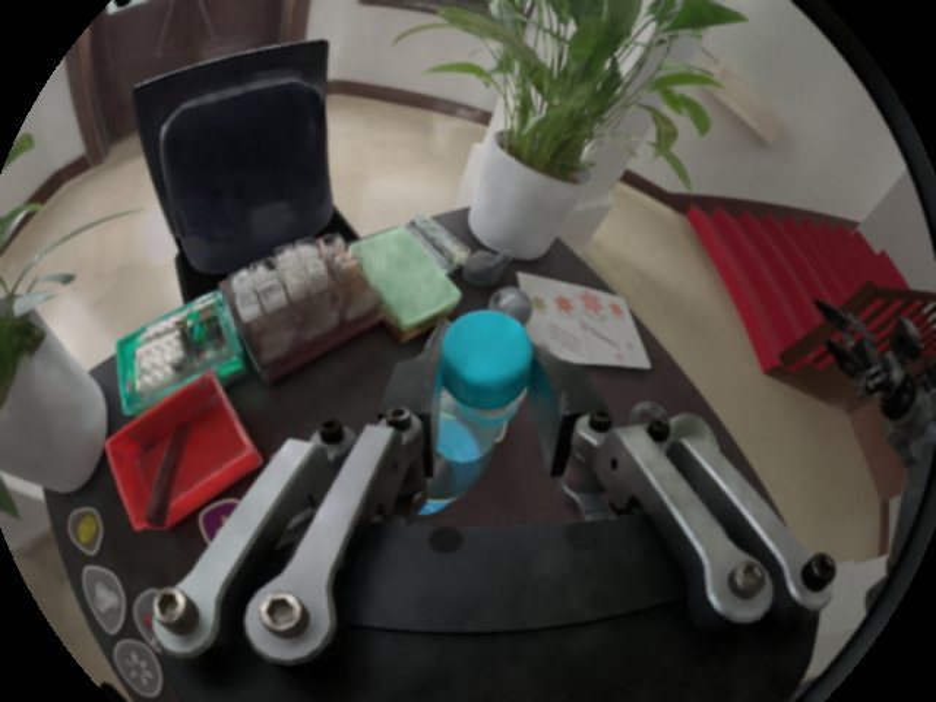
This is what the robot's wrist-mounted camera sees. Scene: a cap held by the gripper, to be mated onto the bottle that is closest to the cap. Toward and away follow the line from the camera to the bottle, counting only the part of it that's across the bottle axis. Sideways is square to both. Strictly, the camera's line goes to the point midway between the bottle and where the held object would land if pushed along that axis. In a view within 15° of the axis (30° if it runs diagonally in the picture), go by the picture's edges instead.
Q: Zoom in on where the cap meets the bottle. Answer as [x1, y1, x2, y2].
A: [380, 260, 590, 470]
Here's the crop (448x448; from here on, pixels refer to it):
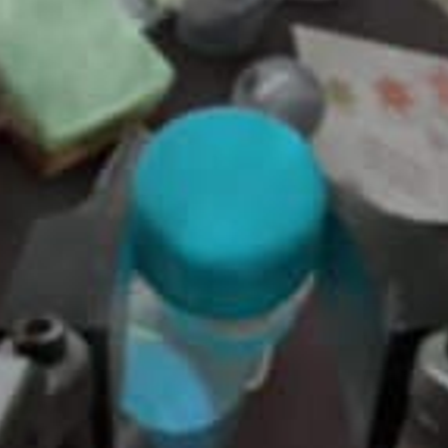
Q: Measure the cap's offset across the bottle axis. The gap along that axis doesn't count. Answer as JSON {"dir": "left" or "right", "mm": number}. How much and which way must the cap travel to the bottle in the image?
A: {"dir": "right", "mm": 6.4}
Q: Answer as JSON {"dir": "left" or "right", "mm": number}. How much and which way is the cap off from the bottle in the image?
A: {"dir": "left", "mm": 6.4}
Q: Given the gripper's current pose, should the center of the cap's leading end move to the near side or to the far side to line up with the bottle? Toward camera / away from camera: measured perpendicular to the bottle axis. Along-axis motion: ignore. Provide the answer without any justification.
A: far side
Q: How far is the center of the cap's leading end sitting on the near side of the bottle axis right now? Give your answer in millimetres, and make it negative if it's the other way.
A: 7.1
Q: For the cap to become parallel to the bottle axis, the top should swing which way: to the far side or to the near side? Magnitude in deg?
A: far side, 8 deg
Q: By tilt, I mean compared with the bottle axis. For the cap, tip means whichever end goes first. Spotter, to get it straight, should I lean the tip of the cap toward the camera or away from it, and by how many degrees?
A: Toward the camera, 8°
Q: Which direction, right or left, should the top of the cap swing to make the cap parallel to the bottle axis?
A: right
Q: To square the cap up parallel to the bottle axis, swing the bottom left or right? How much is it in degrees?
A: left, 12 deg
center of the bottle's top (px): (257, 250)
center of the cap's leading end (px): (223, 234)
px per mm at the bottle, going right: 5.4
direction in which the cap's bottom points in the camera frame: [-0.02, 0.52, 0.85]
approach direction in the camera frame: [-0.27, 0.51, 0.82]
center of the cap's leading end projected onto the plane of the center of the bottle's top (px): (209, 256)
